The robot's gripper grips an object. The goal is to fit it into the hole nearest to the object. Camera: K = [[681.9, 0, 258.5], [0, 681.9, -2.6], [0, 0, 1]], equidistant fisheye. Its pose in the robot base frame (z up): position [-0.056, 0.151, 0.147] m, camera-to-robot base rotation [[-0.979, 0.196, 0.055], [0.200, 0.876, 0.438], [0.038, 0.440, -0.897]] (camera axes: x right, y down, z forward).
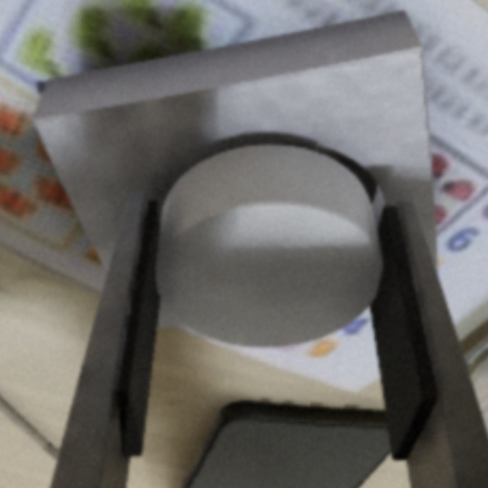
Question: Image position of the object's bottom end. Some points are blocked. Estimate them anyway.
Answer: [267, 226]
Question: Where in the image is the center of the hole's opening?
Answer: [280, 223]
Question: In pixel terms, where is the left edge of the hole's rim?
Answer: [176, 230]
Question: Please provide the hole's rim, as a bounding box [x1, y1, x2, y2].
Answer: [175, 142, 384, 289]
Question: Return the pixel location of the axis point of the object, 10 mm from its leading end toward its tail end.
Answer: [268, 255]
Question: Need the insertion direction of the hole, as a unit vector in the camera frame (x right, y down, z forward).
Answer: [-0.04, -0.44, 0.90]
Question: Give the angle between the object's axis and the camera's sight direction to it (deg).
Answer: 45 degrees
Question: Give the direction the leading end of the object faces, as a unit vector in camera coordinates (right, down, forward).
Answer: [-0.02, -0.44, 0.90]
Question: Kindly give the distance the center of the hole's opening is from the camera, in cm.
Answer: 18.0 cm
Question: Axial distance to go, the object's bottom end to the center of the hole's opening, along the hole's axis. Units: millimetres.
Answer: 5.4 mm
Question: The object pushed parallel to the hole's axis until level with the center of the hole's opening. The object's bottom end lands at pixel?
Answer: [266, 211]
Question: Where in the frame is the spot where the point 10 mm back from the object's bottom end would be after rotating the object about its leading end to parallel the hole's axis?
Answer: [269, 255]
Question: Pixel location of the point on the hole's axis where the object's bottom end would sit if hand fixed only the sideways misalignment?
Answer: [282, 238]
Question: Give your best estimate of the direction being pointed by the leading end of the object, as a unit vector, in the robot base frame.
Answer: [-0.01, 0.01, -1.00]
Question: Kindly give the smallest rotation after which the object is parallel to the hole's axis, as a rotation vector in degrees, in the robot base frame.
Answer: [0, -1, 0]
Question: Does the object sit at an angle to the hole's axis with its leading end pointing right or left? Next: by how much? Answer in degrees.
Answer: right, 1 degree
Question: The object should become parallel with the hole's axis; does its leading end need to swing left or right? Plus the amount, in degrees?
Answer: left, 1 degree
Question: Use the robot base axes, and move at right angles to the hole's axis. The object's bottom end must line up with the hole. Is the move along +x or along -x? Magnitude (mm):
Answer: -x, 2.8 mm
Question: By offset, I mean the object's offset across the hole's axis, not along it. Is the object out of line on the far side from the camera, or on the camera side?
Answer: On the camera side, 5.1 mm.
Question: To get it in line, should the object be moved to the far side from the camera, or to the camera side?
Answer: To the far side from the camera, 5.1 mm.
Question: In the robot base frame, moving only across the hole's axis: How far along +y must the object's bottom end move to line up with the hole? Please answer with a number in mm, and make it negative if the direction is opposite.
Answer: +5.5
